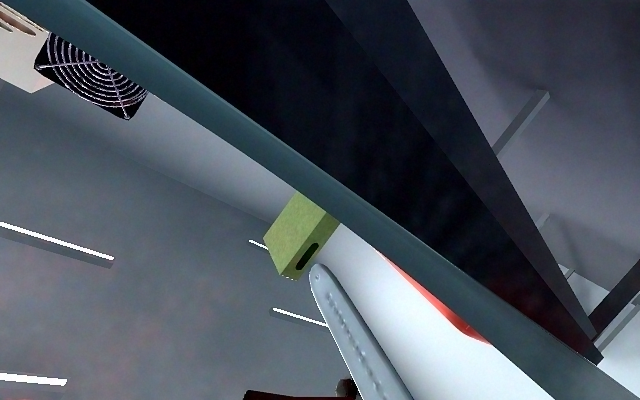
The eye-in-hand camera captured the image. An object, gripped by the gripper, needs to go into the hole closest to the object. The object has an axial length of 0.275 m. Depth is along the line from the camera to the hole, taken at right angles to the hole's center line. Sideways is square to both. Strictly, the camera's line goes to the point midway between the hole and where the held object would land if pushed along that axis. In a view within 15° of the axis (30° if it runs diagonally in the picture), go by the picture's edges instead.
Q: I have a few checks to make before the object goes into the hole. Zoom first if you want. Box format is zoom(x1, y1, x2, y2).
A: zoom(260, 200, 420, 360)
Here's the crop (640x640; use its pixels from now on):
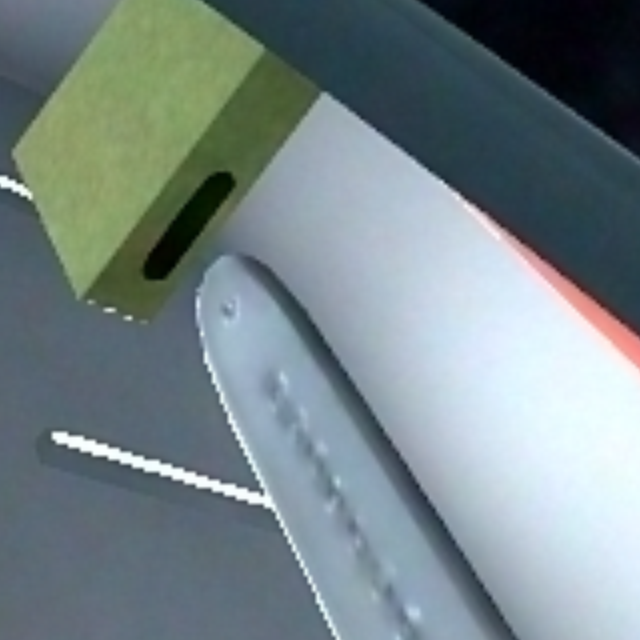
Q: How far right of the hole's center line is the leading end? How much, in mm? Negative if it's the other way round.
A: -0.4
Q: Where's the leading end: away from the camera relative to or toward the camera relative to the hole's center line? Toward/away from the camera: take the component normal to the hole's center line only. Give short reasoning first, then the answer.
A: Leading end at x=213, y=271, hole at x=187, y=226
Gap along the axis ≈ 17.7 mm
Pushed straight in, it lands at x=175, y=212
Its miss has a component of 17.5 px toward the camera
Scale that way ≈ 4.25 px/mm
Offset = 17.5 / 4.25 = 4.1 mm
=> toward
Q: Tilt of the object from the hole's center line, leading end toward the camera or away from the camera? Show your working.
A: Leading end at x=213, y=271
50 mm back along its center line: x=339, y=496
If it were straight, that would be at x=359, y=500
The difference has a component of 13.7 px toward the camera
At about 4.71 px/mm, that's 13.7 / 4.71 = 2.9 mm
Its back end leans asin(2.9 / 50) = 3° that way, so its leading end points away from the camera
=> away
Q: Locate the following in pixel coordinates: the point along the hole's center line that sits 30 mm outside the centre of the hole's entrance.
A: x=255, y=332
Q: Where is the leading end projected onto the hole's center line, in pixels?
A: x=225, y=285
